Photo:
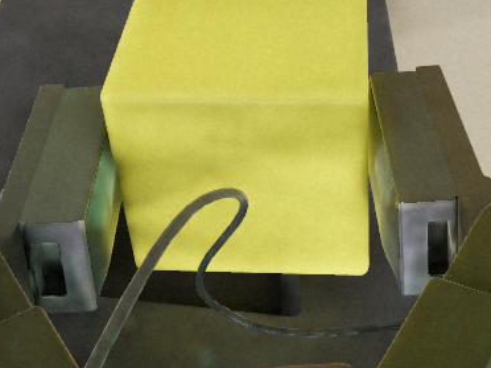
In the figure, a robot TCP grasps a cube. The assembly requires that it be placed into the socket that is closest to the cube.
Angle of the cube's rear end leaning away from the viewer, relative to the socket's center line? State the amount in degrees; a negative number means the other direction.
1

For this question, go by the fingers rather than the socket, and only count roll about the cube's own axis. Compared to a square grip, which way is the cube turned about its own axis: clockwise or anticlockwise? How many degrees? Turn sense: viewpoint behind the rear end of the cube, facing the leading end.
6° clockwise
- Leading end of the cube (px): [260, 190]

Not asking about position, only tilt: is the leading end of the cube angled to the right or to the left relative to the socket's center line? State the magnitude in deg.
15° right

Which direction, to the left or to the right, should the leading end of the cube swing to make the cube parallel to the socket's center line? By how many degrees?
15° left
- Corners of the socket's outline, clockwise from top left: [87, 111], [293, 138], [301, 318], [49, 291]
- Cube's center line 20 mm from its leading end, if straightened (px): [278, 130]
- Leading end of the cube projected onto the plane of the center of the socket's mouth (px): [254, 213]
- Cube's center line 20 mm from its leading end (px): [254, 126]

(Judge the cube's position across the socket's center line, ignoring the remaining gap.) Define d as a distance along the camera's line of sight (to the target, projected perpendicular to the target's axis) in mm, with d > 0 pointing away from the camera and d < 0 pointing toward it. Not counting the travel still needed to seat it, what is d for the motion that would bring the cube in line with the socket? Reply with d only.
-2.9

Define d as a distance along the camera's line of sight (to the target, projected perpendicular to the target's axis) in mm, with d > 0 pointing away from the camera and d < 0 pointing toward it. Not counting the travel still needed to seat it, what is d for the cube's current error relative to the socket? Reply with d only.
2.9
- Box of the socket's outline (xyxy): [49, 111, 301, 318]
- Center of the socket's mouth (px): [185, 206]

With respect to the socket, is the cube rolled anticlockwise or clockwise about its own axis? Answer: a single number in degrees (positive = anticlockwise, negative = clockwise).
-5
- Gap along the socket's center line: 8.0 mm
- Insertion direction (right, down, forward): [-0.20, 0.79, 0.58]

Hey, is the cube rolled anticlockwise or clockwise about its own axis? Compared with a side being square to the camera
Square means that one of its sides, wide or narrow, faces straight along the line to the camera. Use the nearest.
Clockwise
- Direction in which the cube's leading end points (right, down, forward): [0.06, 0.83, 0.55]
